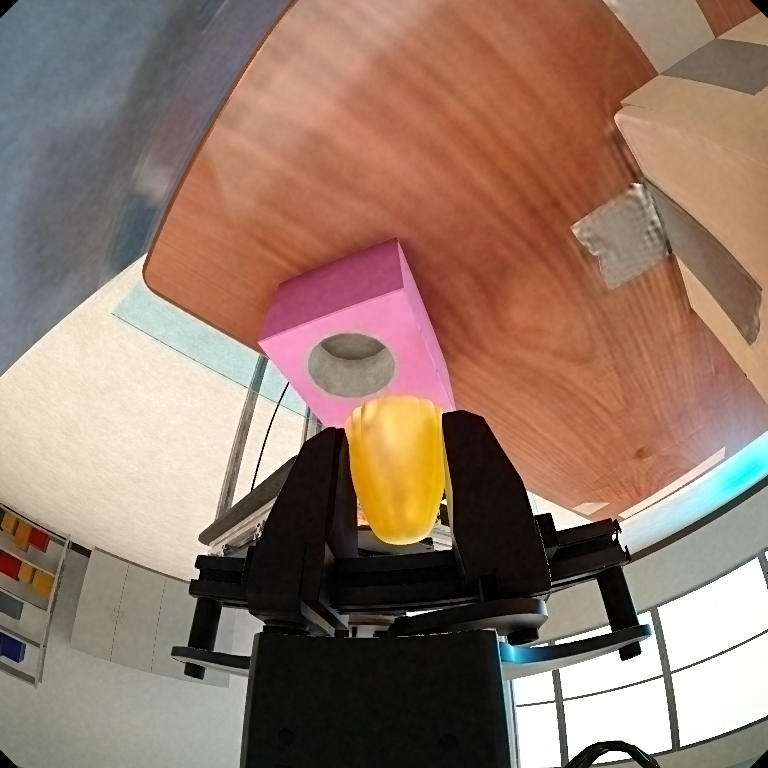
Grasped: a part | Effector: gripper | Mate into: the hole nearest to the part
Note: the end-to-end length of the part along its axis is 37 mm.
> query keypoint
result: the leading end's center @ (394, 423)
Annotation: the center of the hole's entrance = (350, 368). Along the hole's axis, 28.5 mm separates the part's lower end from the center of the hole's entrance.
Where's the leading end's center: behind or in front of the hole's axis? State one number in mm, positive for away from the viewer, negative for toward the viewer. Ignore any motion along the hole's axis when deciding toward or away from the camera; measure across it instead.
-3.4

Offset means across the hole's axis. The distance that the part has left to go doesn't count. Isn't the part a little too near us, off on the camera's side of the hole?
Yes

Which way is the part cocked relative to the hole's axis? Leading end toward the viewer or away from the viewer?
Toward

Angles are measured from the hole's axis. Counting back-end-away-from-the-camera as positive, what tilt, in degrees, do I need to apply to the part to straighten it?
-5 degrees
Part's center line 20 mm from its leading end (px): (399, 483)
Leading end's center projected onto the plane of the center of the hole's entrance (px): (391, 361)
